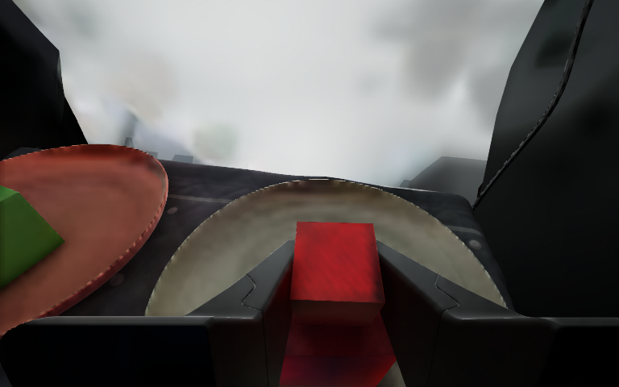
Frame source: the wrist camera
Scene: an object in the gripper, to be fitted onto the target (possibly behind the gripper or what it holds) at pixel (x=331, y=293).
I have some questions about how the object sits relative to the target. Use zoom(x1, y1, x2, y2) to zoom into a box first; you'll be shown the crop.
zoom(190, 127, 450, 387)
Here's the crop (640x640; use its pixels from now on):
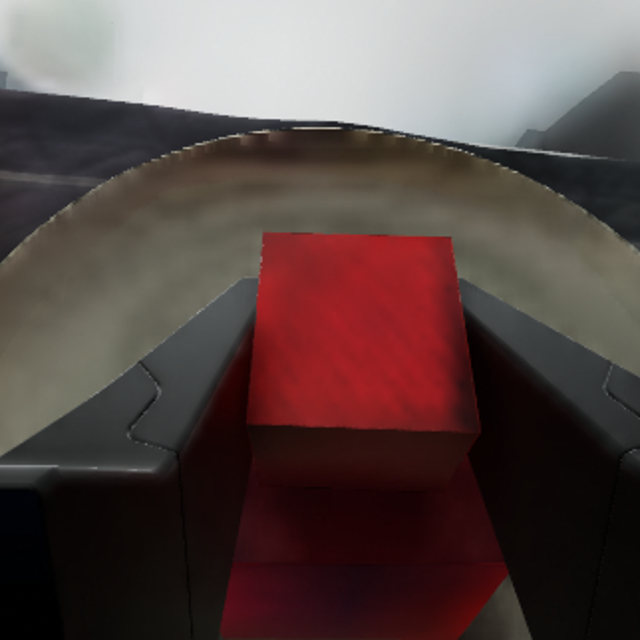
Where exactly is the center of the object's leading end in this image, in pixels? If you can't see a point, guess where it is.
(348,398)
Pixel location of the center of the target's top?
(348,408)
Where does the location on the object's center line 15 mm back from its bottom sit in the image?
(353,363)
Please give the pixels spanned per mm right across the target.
5.5
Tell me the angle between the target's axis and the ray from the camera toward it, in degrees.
26.9
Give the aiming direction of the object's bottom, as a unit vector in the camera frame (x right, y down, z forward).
[0.01, 0.66, 0.75]
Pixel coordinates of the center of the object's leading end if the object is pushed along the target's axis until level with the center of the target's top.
(346,409)
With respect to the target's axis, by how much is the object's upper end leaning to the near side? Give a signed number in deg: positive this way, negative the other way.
+6.9
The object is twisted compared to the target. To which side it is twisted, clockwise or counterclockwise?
Clockwise
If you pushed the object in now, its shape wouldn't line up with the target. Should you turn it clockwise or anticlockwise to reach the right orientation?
Turn it anticlockwise.
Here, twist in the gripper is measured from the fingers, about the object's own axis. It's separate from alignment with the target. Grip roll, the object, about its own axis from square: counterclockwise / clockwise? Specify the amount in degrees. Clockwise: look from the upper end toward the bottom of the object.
2.1° clockwise
